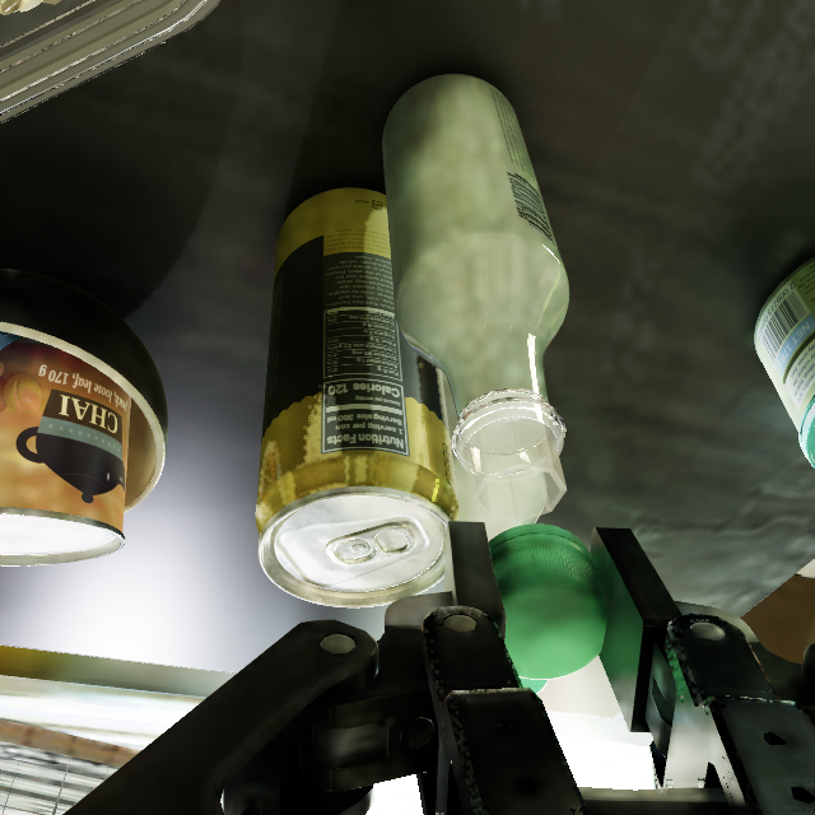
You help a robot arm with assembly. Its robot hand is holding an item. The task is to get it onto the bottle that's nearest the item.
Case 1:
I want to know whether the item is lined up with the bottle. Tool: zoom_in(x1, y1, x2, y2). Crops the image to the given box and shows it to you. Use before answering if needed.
zoom_in(390, 430, 710, 750)
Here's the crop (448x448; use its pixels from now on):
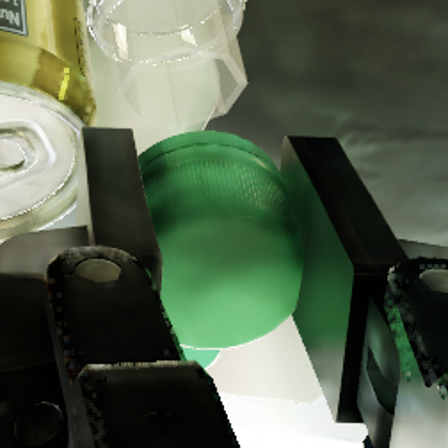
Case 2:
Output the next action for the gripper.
Swing the item's back end 20 deg further from the camera, pivoting on its leading end. Shift the item 2.3 mm nearer to the camera. Then slide it straight on.
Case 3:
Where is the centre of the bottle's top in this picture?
(180, 89)
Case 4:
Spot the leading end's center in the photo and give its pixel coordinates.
(199, 200)
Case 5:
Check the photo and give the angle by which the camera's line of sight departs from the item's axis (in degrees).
38 deg
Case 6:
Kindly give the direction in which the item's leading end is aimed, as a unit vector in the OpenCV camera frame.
[0.01, -0.44, 0.90]
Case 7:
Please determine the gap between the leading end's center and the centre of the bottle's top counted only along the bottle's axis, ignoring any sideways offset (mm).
18.9 mm
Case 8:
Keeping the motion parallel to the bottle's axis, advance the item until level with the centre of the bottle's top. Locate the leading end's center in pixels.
(180, 98)
